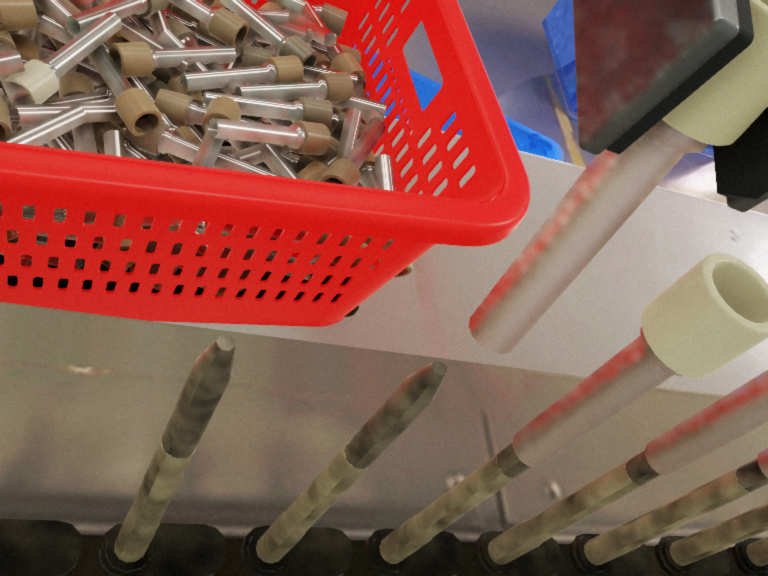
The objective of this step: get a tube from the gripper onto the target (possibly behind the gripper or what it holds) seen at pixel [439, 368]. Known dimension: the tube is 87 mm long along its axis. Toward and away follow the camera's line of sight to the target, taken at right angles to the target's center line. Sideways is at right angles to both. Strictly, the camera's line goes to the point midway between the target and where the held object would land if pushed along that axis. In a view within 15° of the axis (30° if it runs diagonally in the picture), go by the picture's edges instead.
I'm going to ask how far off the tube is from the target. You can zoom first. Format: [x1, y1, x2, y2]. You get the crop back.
[390, 240, 570, 420]
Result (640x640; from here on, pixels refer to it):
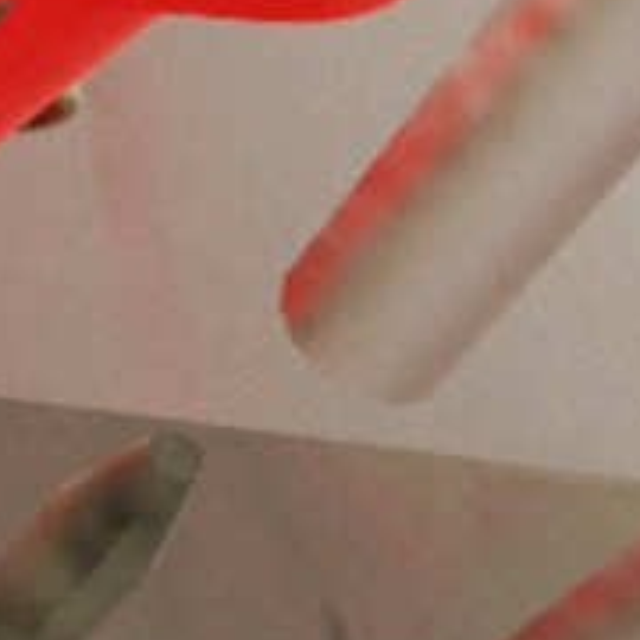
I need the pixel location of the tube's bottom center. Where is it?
[364, 328]
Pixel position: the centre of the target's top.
[176, 455]
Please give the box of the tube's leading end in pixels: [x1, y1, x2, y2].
[280, 252, 446, 406]
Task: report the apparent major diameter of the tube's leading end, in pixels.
188 px
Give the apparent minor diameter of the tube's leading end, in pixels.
121 px
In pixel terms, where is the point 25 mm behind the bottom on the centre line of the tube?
[573, 75]
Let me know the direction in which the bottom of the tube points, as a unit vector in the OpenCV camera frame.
[-0.38, 0.63, 0.68]
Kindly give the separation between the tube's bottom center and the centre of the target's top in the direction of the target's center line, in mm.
14.1 mm
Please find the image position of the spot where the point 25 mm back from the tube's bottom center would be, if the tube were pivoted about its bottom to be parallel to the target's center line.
[581, 105]
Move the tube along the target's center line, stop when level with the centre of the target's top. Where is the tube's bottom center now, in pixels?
[261, 433]
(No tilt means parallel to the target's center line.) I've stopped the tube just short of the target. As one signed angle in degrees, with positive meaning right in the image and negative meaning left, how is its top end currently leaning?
-4°
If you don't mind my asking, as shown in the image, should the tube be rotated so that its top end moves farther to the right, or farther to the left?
Its top end should move 4° farther to the right.
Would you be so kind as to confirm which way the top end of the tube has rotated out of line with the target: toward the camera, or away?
Away
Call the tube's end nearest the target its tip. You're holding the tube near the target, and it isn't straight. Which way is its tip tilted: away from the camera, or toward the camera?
toward
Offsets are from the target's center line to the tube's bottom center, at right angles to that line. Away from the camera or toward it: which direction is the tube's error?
Away from the camera.
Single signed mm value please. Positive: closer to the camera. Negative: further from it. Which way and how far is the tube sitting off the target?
-6.6
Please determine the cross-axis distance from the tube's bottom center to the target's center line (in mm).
7.3 mm
